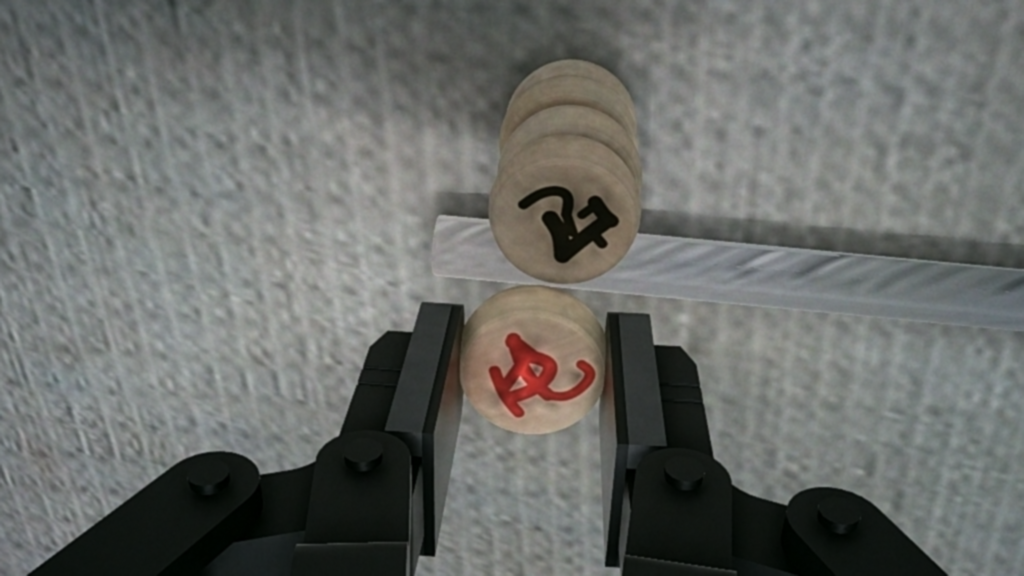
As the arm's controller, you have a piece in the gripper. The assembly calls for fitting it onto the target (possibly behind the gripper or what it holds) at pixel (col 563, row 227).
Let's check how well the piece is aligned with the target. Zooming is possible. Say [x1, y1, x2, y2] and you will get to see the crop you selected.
[320, 6, 890, 576]
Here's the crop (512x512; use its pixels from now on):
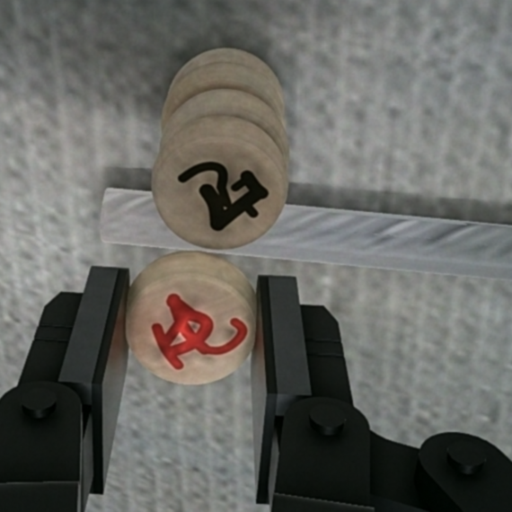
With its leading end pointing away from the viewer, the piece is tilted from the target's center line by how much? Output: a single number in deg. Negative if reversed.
5
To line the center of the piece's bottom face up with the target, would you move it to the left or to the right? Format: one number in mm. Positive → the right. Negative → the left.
3.4
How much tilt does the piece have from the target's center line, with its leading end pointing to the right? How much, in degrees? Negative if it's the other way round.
0
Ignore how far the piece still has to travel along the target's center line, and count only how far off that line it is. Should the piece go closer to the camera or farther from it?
Closer
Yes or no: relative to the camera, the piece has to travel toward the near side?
Yes
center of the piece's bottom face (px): (192, 302)
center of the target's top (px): (218, 198)
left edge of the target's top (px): (154, 193)
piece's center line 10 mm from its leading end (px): (190, 330)
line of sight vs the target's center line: 30 degrees
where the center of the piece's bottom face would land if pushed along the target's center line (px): (193, 290)
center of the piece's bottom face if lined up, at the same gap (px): (218, 209)
